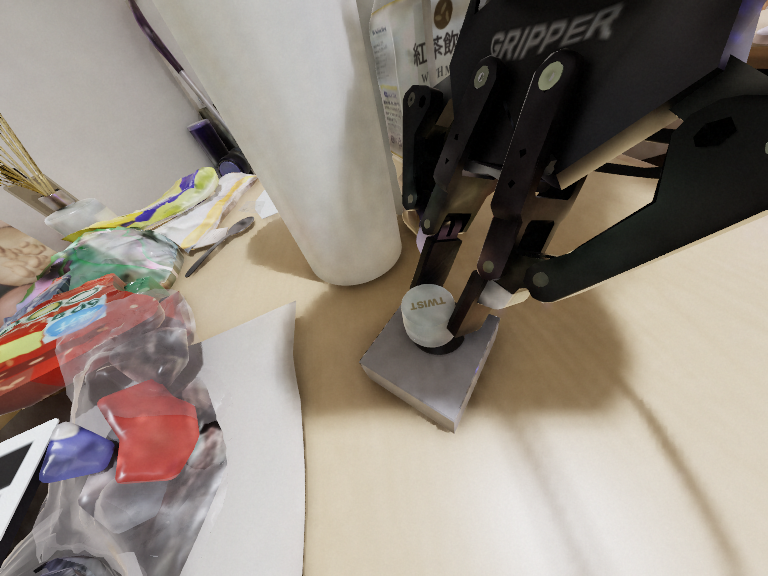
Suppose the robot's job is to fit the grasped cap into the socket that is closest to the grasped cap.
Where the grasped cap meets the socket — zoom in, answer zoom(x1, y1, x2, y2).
zoom(400, 260, 520, 380)
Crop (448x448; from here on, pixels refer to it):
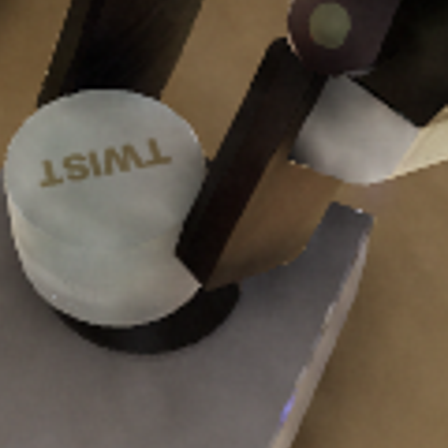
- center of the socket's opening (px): (137, 260)
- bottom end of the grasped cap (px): (113, 236)
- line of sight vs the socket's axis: 32°
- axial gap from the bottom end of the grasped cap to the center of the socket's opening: 2 mm
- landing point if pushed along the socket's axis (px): (114, 243)
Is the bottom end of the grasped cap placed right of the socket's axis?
no
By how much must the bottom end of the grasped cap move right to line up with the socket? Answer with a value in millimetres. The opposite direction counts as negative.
4
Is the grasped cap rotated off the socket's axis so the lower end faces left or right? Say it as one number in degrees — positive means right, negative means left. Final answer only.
0
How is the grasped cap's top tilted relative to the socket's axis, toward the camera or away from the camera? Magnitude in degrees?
toward, 4°
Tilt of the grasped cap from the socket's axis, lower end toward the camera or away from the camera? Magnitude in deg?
away, 4°
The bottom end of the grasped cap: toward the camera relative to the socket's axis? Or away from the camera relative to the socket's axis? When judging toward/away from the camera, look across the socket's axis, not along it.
away
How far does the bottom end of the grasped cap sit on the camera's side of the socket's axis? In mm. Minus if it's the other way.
-4
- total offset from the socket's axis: 5 mm
